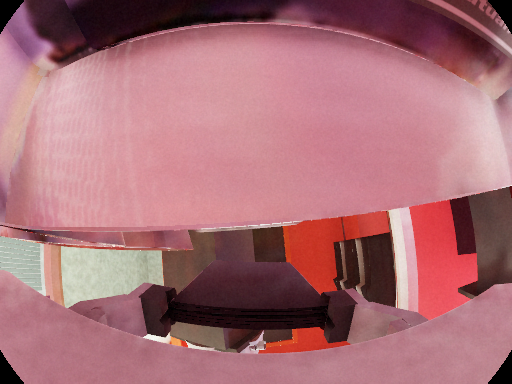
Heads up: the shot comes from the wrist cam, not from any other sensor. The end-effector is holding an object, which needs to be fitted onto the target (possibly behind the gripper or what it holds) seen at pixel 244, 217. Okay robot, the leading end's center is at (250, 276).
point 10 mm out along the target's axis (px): (246, 234)

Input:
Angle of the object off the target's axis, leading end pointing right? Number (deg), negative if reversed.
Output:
6

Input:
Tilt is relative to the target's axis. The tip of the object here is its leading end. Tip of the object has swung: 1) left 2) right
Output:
2
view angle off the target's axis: 81°
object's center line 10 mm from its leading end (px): (250, 292)

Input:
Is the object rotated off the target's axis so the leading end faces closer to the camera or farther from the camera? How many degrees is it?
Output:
8° closer

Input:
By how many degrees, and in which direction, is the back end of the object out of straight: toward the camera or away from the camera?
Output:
8°, away from the camera
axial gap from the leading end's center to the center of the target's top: 35.8 mm
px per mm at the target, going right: 1.7
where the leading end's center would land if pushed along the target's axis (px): (245, 218)
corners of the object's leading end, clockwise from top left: (164, 299), (212, 259), (292, 262), (333, 306)
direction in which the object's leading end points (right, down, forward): [0.03, -0.99, 0.14]

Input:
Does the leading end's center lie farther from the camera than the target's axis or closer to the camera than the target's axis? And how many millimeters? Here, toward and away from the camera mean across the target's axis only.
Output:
Hard to tell from this view: probably between 3.0 mm closer and 12.0 mm farther. I'd look again from closer, or from another side.

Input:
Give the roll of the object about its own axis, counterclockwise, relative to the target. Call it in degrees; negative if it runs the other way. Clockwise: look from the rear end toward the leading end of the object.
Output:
1
